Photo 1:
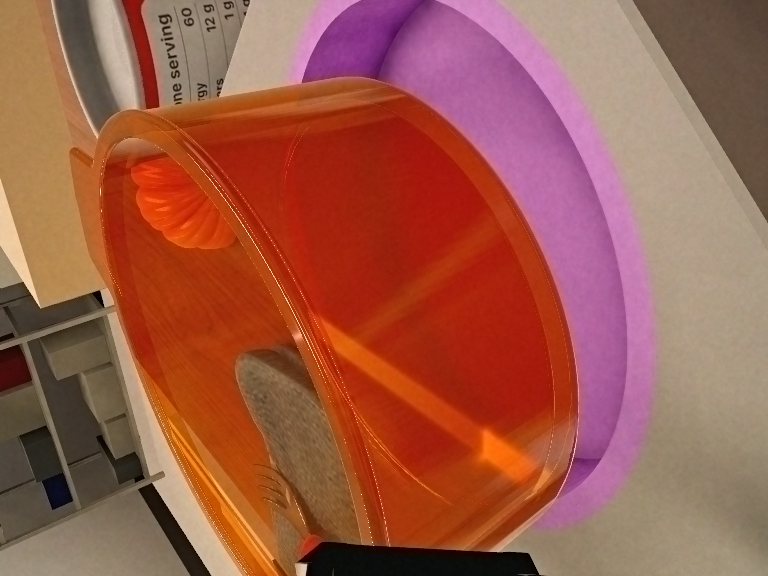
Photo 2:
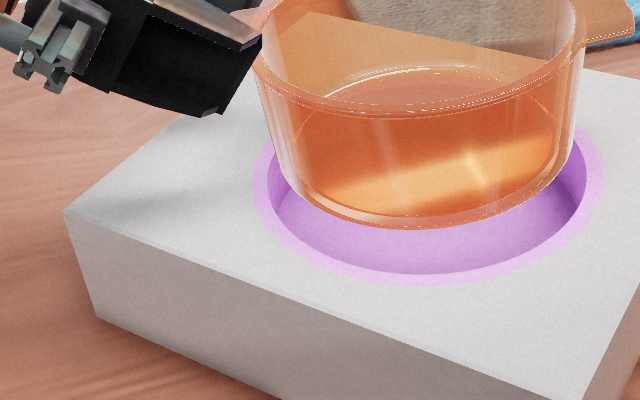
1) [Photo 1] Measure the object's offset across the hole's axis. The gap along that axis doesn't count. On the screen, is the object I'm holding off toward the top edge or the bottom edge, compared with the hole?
bottom
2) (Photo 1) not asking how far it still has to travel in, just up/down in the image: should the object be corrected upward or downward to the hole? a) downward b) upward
b
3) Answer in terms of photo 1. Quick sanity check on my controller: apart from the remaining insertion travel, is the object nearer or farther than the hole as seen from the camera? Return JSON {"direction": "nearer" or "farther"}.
{"direction": "farther"}
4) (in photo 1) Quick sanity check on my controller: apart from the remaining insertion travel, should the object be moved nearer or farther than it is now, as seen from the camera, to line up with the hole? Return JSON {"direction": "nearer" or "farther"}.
{"direction": "nearer"}
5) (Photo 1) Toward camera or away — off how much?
8 mm away from the camera.
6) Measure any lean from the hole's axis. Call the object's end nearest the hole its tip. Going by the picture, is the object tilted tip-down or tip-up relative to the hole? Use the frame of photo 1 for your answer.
tip-up
